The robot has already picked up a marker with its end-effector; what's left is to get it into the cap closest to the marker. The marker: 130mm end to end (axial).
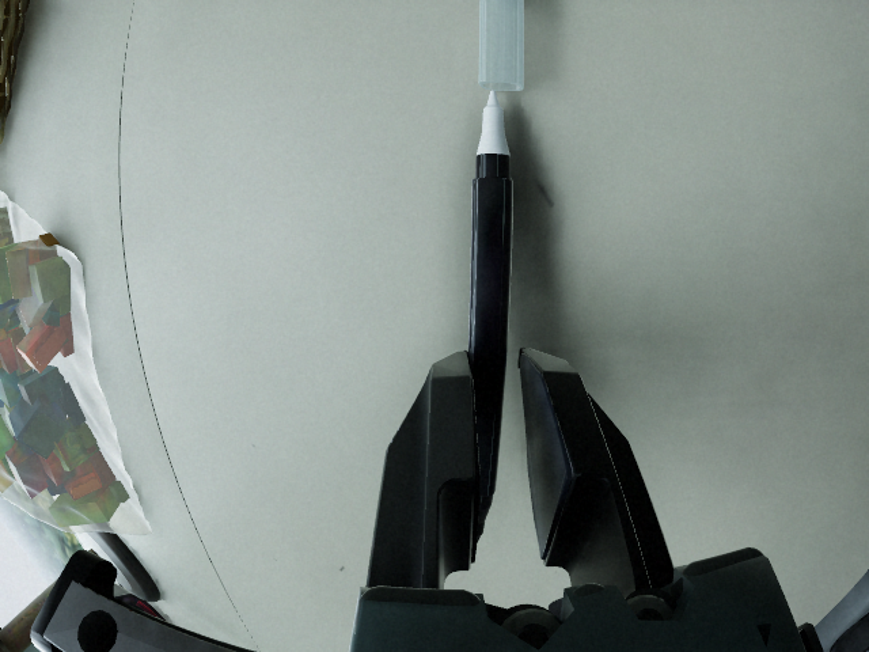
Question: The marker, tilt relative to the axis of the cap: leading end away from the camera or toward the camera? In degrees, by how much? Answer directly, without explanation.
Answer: 8° away
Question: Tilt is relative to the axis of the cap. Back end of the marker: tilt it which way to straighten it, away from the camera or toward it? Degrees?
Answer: Away from the camera, 8°
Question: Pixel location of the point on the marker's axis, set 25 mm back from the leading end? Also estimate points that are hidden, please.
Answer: (493, 187)
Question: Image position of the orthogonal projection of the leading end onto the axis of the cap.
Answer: (501, 88)
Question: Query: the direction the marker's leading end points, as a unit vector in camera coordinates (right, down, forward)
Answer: [0.01, -0.97, -0.23]
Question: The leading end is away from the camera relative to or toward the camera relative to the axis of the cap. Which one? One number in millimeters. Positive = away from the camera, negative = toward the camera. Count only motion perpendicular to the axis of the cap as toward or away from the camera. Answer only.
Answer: +2
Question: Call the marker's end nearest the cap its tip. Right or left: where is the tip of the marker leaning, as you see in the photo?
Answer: left
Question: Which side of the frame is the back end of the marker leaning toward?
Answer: Right
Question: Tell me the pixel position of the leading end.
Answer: (493, 89)
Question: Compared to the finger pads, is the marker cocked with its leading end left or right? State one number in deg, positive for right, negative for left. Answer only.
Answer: +1
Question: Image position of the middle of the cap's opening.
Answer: (501, 86)
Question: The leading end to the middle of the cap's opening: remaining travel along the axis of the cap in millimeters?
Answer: 1 mm
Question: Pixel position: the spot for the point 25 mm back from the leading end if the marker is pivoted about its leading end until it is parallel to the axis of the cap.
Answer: (489, 187)
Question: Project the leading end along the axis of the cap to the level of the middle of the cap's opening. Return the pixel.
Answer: (493, 87)
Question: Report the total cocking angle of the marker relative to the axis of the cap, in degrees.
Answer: 8
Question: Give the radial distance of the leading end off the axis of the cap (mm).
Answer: 3
